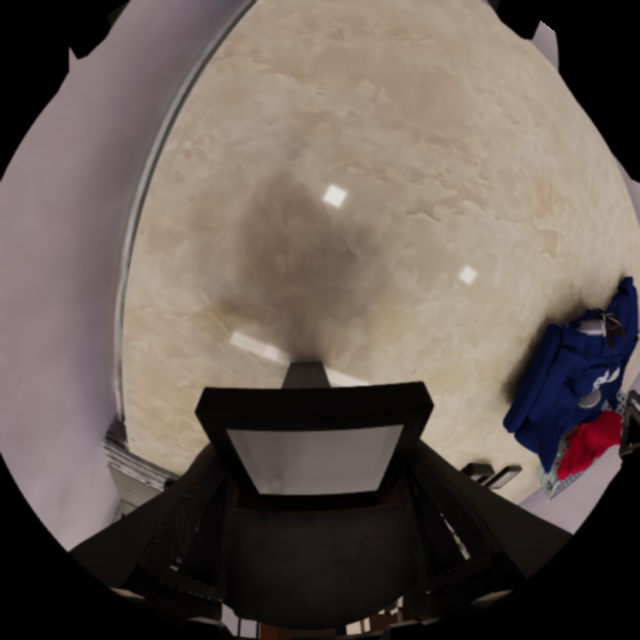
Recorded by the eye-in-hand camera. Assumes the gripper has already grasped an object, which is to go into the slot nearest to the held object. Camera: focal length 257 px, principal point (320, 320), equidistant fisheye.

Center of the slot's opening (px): (305, 496)
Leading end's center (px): (318, 490)
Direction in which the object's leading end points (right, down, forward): [0.01, 0.86, 0.51]
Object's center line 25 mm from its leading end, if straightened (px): (316, 465)
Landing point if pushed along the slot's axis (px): (318, 493)
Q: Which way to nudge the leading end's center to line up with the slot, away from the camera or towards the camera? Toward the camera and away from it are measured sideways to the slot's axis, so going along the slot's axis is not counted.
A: Towards
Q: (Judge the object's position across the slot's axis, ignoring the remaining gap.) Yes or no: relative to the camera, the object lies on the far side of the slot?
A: Yes
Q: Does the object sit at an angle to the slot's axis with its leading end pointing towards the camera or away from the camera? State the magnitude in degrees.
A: 4.8° away
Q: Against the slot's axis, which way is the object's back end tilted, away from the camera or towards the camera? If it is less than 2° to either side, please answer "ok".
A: Towards
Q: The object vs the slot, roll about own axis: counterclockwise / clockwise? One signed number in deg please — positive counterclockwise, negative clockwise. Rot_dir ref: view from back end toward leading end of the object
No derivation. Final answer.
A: -0.3
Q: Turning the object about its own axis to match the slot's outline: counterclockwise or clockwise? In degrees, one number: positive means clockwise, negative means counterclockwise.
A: -0.3
